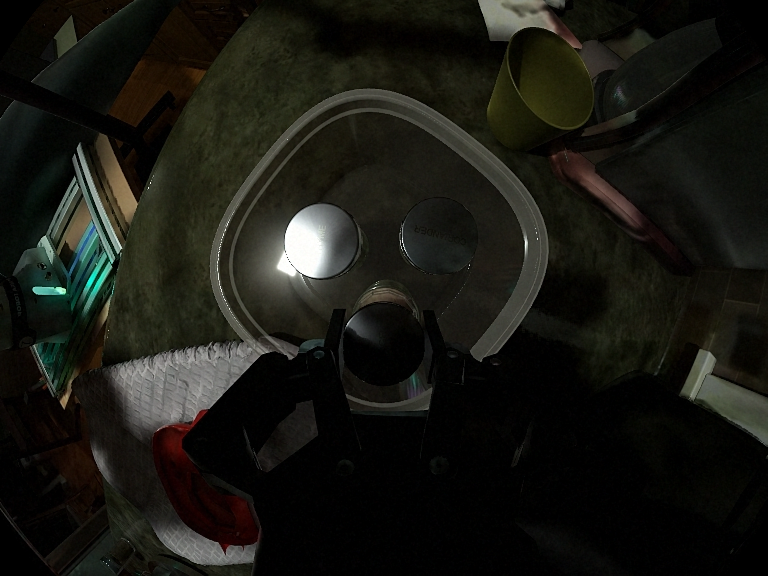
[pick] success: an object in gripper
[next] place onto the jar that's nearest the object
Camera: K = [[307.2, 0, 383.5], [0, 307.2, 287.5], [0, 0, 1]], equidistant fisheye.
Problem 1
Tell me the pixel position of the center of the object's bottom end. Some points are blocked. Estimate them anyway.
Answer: (383, 341)
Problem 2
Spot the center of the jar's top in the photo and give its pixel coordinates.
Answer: (385, 324)
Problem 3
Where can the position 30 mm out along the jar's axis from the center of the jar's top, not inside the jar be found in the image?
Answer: (383, 336)
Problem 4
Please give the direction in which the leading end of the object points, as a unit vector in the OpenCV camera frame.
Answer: [0.01, 0.04, 1.00]
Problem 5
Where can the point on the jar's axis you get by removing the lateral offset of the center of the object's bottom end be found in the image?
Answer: (384, 325)
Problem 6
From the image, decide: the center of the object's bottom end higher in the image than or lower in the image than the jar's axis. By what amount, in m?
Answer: 0.009 m lower
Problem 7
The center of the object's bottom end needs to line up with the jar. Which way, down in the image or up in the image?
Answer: Up
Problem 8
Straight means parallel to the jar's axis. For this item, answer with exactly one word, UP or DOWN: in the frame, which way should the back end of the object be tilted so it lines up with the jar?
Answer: DOWN
